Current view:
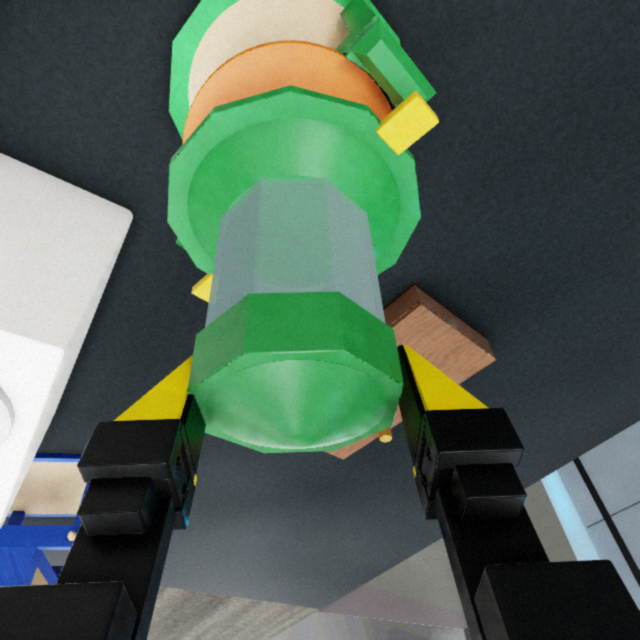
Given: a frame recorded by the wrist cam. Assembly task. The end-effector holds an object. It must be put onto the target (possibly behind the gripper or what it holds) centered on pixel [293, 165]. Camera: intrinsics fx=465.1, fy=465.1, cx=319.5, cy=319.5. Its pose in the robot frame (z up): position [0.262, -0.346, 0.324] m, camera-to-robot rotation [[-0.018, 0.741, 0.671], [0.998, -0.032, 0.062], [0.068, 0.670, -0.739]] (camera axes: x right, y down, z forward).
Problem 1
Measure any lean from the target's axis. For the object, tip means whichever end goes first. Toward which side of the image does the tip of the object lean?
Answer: Right
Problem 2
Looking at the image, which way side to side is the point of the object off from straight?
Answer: Right
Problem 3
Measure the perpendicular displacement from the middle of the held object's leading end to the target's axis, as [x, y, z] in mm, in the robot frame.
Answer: [-1.3, 0.4, 0.0]
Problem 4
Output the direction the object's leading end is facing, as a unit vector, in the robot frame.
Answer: [-0.15, 0.02, -0.99]
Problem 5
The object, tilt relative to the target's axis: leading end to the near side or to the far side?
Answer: Near side
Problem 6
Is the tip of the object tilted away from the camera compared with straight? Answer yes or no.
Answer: no
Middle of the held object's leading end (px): (295, 212)
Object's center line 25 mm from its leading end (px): (295, 251)
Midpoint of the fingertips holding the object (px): (297, 356)
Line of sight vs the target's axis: 24 degrees
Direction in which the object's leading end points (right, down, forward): [-0.04, -0.77, 0.63]
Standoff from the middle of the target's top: 45.4 mm
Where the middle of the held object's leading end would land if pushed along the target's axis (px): (292, 168)
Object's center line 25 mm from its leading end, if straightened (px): (297, 243)
